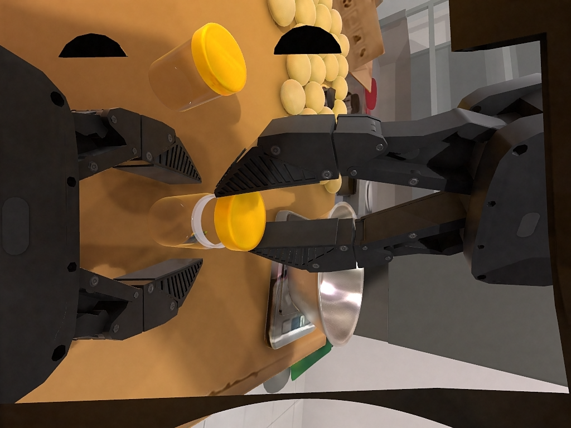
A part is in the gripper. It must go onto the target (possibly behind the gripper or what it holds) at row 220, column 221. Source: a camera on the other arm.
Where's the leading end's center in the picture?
(235, 217)
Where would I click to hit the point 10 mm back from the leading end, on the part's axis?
(247, 217)
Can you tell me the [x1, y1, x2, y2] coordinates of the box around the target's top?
[198, 193, 239, 247]
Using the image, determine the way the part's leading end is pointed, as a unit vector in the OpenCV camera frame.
[-0.90, 0.01, 0.43]
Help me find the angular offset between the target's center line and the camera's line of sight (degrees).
43.0°
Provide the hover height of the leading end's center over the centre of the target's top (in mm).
14 mm
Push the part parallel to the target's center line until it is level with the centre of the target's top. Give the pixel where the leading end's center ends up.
(221, 217)
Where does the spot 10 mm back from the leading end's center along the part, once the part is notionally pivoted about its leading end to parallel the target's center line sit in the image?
(246, 217)
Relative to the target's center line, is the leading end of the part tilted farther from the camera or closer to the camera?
closer
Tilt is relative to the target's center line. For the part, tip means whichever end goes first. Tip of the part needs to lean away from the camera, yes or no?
Yes
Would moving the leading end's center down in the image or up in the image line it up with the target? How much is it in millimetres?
down, 2 mm
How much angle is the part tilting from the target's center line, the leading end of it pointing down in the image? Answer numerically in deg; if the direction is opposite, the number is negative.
-0.9
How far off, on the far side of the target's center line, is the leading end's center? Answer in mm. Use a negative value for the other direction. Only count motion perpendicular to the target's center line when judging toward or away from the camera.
0
